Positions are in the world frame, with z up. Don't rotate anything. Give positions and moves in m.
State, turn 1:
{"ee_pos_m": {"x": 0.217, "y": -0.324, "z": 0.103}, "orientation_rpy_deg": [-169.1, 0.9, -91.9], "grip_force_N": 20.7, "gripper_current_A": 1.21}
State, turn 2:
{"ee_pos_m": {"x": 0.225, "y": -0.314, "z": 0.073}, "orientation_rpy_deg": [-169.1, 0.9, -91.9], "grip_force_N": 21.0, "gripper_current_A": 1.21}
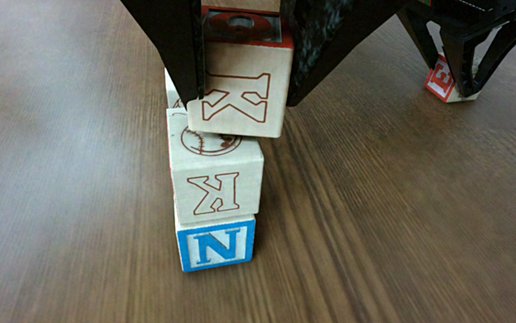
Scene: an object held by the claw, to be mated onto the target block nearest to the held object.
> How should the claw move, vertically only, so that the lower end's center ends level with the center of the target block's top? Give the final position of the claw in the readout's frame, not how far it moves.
{"x": 0.225, "y": -0.314, "z": 0.067}
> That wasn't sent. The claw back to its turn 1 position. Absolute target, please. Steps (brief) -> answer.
Now at {"x": 0.225, "y": -0.314, "z": 0.073}
Move by {"x": -0.008, "y": -0.010, "z": 0.030}
x: 0.225 - 0.008 = 0.217
y: -0.314 - 0.010 = -0.324
z: 0.073 + 0.030 = 0.103
=> {"x": 0.217, "y": -0.324, "z": 0.103}
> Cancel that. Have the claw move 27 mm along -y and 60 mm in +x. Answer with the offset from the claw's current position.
{"x": 0.060, "y": -0.027, "z": 0.000}
